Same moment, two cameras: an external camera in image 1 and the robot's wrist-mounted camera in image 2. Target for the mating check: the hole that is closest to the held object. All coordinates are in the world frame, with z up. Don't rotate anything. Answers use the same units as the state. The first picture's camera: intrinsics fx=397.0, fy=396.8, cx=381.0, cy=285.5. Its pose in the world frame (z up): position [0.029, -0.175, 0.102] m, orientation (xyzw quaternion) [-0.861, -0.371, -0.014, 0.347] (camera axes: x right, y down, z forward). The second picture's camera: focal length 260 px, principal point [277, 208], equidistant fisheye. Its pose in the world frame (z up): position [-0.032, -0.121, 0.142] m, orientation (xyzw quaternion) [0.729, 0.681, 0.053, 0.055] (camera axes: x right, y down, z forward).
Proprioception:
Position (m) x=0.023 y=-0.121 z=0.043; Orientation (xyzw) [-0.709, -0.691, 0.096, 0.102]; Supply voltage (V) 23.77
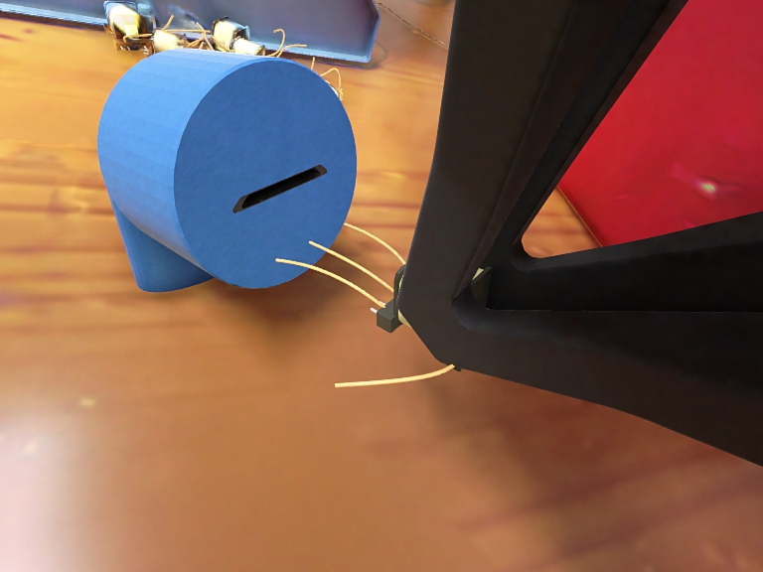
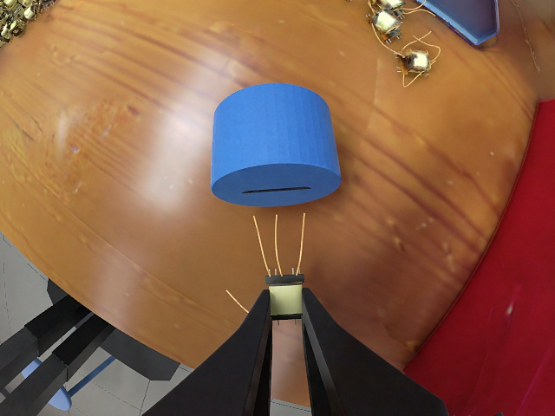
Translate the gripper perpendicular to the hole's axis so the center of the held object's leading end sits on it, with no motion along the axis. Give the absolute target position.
x=0.018 y=-0.121 z=0.054
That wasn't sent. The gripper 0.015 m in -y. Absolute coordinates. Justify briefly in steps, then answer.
Now at x=0.023 y=-0.121 z=0.043
Move by x=0.000 y=-0.015 z=0.000
x: 0.023 + 0.000 = 0.023
y: -0.121 - 0.015 = -0.136
z: 0.043 + 0.000 = 0.043
Final answer: x=0.023 y=-0.136 z=0.043
